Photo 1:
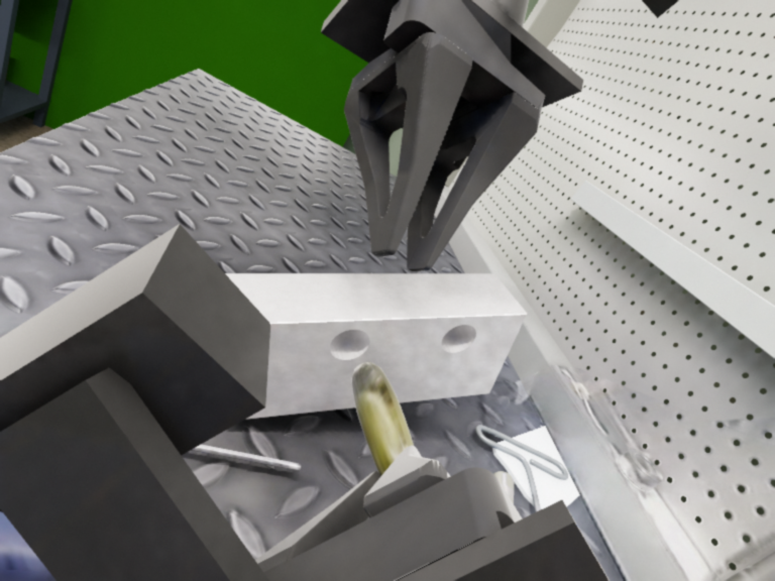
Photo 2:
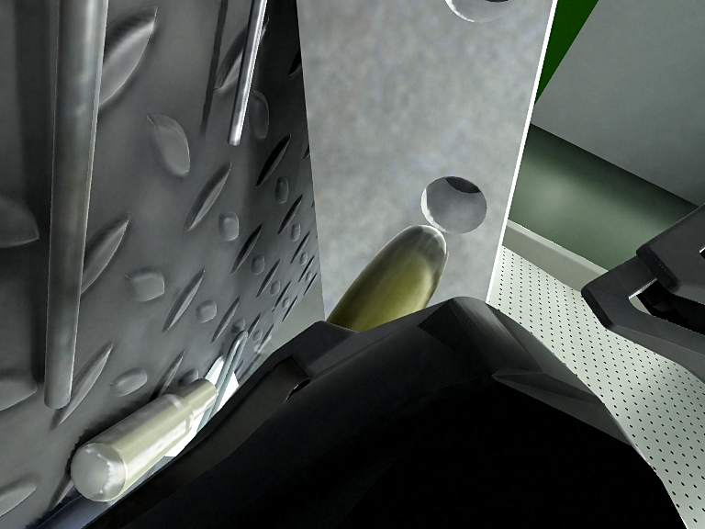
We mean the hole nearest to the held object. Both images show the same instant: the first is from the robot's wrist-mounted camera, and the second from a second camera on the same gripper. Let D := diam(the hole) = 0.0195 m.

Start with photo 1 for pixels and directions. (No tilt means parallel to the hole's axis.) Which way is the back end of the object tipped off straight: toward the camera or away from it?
The back end is tipped away from the camera.
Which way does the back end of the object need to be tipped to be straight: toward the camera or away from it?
The back end needs to be tipped toward the camera.
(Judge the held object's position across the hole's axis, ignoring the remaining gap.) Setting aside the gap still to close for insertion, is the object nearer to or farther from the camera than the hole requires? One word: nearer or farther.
farther
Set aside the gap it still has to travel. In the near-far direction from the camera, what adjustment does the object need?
Move it nearer the camera.
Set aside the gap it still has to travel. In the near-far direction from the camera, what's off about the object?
It's too far from the camera.
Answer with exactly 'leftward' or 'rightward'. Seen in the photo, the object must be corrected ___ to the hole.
leftward
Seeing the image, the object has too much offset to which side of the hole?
The right
